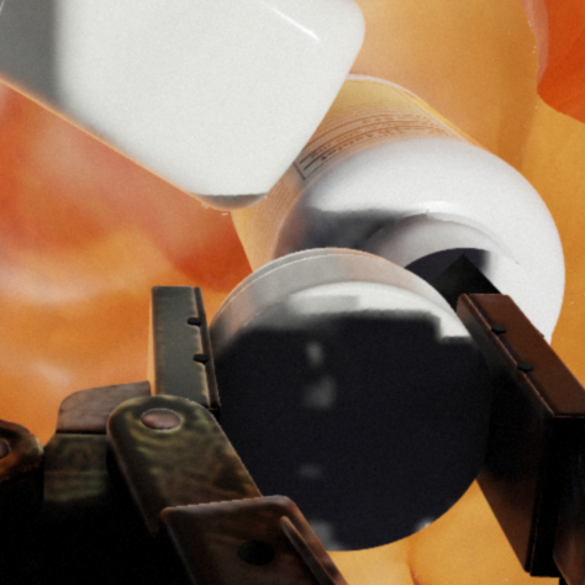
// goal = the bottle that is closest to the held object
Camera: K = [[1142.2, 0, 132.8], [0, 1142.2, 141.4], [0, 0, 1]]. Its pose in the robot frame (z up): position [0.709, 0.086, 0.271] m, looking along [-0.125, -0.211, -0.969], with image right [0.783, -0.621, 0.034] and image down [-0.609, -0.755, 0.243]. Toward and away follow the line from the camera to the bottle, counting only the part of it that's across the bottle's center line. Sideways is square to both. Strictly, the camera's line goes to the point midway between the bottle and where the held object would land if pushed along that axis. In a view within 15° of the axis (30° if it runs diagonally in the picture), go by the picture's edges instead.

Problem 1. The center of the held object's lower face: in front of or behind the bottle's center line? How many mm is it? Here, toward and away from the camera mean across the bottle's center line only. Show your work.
Leading end at (325, 365), bottle at (457, 338)
Gap along the axis ≈ 23.3 mm
Pushed straight on, it lands at (297, 304)
Its miss has a component of 109.1 px toward the viewer
Scale that way ≈ 5.54 px/mm
Offset = 109.1 / 5.54 = 19.7 mm
Answer: In front, 19.7 mm

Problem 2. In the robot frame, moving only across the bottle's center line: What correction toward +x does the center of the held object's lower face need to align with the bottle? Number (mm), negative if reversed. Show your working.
Move to the right ≈ 19.6 mm, along [0.99, -0.11, 0.00]
Move away from the viewer ≈ 19.7 mm, along [-0.11, -0.99, 0.00]
x: 19.6 × 0.99 + 19.7 × -0.11 = 17.2 mm
Answer: +17.2

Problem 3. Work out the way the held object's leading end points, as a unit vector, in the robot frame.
[0.03, 0.00, -1.00]

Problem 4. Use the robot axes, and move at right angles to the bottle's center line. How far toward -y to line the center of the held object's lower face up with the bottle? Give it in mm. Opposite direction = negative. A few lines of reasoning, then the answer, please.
Move to the right ≈ 19.6 mm, along [0.99, -0.11, 0.00]
Move away from the viewer ≈ 19.7 mm, along [-0.11, -0.99, 0.00]
y: 19.6 × -0.11 + 19.7 × -0.99 = -21.7 mm
Answer: +21.7

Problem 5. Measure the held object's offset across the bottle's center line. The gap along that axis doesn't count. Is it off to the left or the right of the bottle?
left

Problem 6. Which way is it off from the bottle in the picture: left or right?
Left

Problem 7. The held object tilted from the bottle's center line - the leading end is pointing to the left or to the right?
Right

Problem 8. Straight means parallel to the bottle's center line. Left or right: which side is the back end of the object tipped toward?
Left

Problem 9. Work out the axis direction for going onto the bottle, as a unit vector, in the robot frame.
[0.00, 0.00, -1.00]

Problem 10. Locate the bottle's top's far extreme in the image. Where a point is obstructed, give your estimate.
(501, 412)

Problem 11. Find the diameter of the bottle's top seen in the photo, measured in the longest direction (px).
193 px

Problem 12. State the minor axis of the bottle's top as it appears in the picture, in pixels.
172 px

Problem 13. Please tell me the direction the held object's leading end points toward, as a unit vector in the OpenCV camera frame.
[-0.01, -0.26, 0.97]

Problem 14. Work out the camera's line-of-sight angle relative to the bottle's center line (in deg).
29 degrees

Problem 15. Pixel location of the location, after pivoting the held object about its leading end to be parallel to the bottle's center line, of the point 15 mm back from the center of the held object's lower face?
(347, 414)
